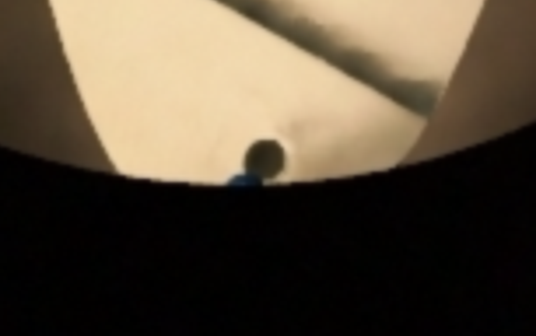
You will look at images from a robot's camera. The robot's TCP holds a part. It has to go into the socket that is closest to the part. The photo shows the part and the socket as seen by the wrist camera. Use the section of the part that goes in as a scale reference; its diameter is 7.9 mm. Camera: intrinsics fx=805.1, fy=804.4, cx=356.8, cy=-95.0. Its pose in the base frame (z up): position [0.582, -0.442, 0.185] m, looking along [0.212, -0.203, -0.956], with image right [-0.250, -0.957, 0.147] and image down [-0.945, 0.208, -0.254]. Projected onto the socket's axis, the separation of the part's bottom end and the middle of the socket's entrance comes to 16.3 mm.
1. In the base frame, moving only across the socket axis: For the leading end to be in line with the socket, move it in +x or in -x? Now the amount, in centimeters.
+x, 0.32 cm
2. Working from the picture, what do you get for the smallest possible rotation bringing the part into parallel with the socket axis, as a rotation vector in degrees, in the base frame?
[2, 14, 0]
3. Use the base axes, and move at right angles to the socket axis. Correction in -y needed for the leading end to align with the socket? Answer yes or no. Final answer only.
Yes
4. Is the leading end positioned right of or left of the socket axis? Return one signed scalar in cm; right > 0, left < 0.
-0.45
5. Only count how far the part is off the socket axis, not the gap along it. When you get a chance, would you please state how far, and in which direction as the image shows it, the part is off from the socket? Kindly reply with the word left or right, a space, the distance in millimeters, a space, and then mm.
left 4.5 mm
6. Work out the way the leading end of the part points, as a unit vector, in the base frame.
[0.24, -0.04, -0.97]
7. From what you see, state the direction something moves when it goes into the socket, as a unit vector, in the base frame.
[0.00, 0.00, -1.00]
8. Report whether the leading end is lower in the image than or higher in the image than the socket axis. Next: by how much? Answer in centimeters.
Lower, 0.45 cm
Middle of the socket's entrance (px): (266, 162)
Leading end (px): (243, 194)
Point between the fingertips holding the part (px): (244, 219)
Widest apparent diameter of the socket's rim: 48 px
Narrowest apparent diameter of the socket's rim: 45 px
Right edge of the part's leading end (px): (267, 194)
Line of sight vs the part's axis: 19°
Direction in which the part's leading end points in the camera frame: [-0.16, 0.01, 0.99]
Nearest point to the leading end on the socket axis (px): (270, 167)
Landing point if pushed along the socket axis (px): (242, 187)
